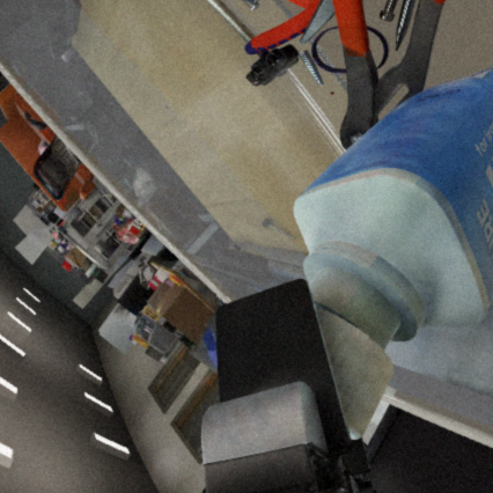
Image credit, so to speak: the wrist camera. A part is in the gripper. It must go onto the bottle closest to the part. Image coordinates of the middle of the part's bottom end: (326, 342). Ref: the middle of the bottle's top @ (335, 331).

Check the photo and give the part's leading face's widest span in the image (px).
147
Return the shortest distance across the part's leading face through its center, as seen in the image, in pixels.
47
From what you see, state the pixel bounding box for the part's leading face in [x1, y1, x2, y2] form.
[263, 296, 394, 378]
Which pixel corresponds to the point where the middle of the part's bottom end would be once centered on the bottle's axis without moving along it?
(328, 341)
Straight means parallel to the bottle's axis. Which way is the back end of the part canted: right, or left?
It's canted right.
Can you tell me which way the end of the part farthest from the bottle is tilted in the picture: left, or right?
Right
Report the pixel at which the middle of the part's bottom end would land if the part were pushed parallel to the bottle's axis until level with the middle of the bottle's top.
(333, 332)
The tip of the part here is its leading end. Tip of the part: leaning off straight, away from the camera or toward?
Away
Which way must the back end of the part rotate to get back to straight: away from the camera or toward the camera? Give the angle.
Away from the camera, 4°
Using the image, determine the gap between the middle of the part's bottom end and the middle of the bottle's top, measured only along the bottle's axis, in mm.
3.5
